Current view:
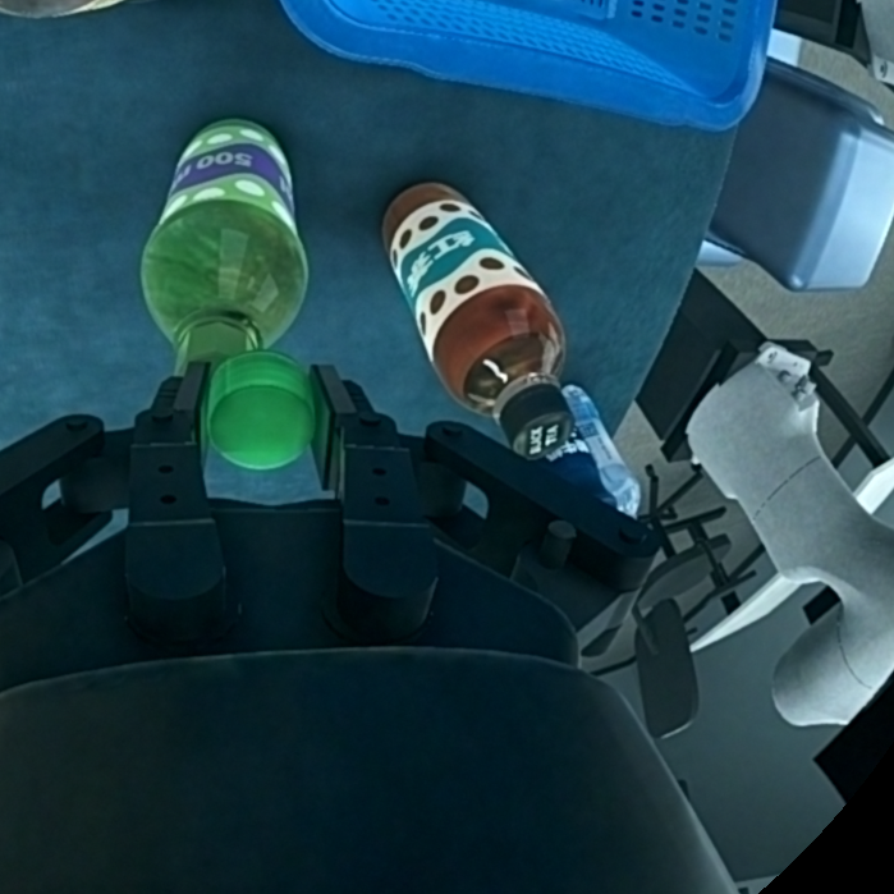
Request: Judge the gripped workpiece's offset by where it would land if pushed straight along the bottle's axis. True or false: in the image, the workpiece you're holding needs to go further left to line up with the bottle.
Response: True
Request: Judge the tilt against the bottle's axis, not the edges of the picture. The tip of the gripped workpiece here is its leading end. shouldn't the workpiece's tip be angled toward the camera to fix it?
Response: yes
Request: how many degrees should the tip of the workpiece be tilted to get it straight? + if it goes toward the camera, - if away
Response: +12°
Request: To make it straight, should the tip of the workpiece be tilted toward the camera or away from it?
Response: The tip should be tilted 12° toward the camera.
